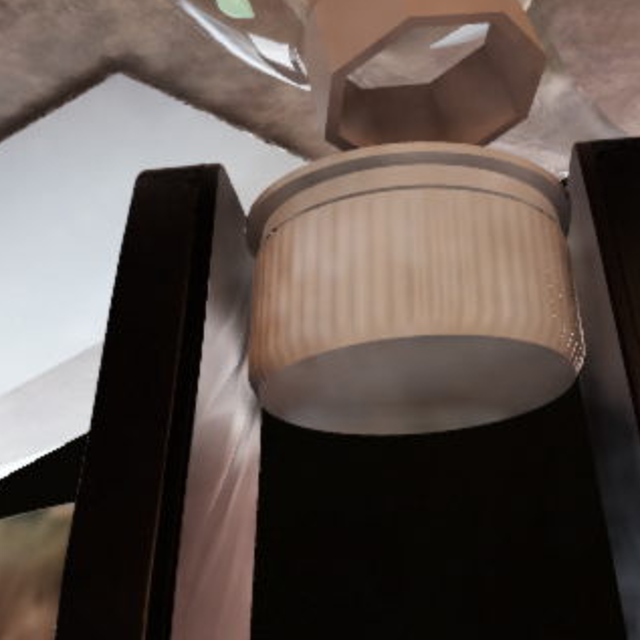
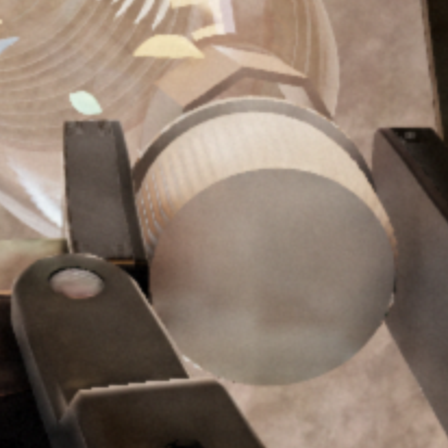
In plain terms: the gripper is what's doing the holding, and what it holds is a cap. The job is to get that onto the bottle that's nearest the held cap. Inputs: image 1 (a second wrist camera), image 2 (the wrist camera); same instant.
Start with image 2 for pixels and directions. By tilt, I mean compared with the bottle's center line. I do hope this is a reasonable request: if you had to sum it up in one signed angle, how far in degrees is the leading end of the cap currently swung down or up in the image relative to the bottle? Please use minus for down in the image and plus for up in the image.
+6°

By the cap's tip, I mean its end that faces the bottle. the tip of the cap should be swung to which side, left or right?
left

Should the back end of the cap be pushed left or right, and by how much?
Right, 13°

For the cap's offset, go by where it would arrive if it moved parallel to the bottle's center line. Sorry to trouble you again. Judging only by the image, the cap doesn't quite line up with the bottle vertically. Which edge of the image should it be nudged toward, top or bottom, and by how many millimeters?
Top, 3 mm

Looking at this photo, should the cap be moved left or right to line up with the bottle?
It should be moved right.

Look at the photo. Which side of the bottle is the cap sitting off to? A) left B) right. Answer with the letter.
A

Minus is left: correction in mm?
6 mm
